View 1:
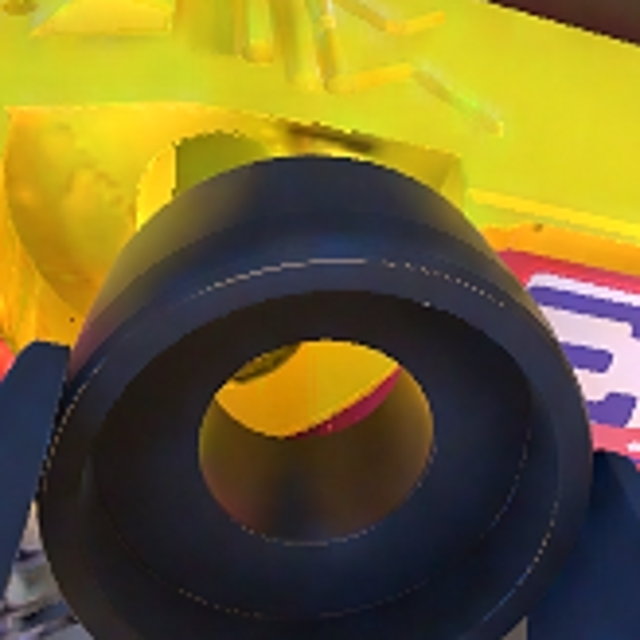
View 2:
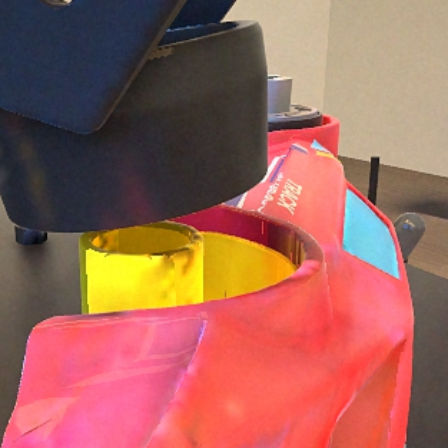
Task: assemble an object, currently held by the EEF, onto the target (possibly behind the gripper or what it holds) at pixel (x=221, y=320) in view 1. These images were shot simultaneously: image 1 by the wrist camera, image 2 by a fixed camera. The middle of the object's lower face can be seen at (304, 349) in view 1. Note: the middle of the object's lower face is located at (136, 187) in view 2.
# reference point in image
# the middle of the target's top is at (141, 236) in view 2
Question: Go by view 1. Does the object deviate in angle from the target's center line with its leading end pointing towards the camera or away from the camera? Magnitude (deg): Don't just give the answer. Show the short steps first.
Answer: Leading end at (304, 349)
20 mm back along its center line: (322, 481)
If it were straight, that would be at (324, 508)
The difference has a component of 25.2 px towards the camera
At about 8.12 px/mm, that's 25.2 / 8.12 = 3.1 mm
Its back end leans asin(3.1 / 20) = 9° that way, so its leading end points away from the camera
Answer: 9° away
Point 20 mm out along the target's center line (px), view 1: (224, 466)
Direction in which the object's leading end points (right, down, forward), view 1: [-0.13, -0.32, 0.94]
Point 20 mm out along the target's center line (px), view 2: (138, 109)
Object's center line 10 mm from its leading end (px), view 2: (126, 128)
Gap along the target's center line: 5.9 mm
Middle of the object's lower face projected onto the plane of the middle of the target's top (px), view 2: (137, 221)
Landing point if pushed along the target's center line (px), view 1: (300, 312)
